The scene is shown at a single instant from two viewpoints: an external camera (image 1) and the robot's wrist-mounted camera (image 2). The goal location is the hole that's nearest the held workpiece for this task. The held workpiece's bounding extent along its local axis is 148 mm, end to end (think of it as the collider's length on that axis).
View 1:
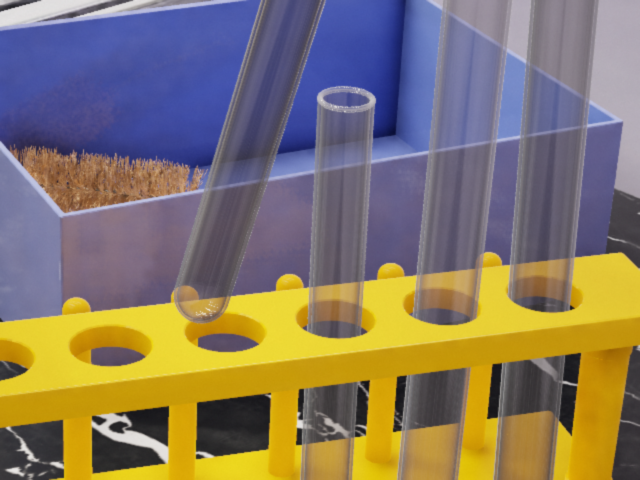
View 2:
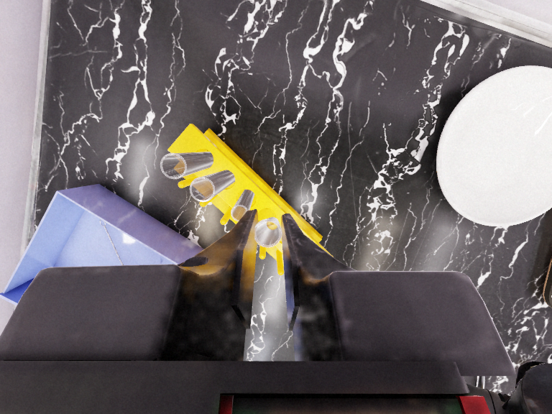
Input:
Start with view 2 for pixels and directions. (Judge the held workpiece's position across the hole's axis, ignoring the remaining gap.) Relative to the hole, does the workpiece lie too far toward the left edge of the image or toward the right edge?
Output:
It lies too far toward the right edge.
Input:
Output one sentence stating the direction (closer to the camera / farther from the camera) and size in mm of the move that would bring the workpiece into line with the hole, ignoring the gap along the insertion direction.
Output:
Move it 5.6 mm closer to the camera.
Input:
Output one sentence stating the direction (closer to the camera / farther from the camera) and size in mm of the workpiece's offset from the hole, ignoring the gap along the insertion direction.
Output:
The workpiece is 5.6 mm farther from the camera.
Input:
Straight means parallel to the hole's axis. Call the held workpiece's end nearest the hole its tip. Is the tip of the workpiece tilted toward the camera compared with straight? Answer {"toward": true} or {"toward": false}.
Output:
{"toward": false}
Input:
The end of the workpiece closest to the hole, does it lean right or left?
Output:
It leans right.
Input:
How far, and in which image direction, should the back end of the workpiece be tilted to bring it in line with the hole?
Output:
2° to the right
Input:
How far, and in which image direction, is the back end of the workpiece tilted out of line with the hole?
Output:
2° to the left
